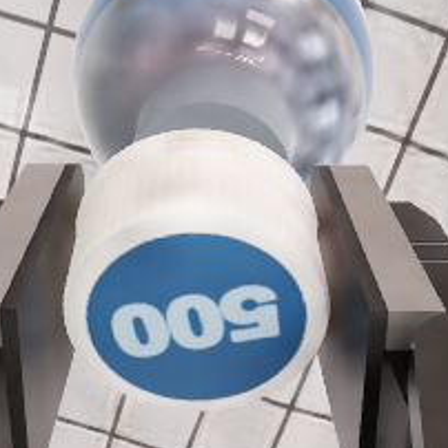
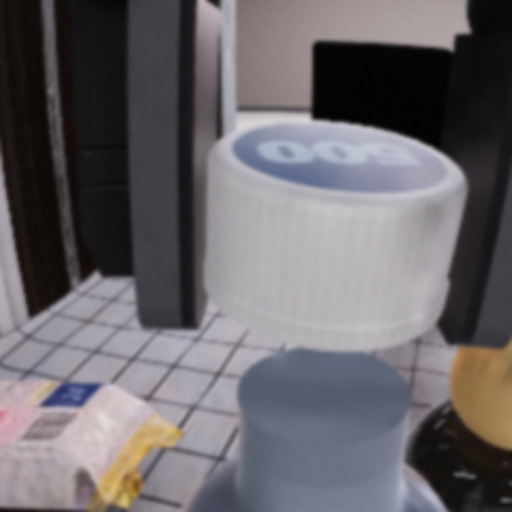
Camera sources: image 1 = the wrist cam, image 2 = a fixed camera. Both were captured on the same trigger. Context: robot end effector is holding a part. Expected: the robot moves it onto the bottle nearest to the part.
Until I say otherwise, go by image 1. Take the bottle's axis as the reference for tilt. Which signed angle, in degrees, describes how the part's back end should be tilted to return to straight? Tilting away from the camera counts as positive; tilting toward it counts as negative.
-7°
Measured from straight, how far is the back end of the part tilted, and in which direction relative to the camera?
7°, away from the camera
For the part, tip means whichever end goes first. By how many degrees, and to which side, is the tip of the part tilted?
5° to the left
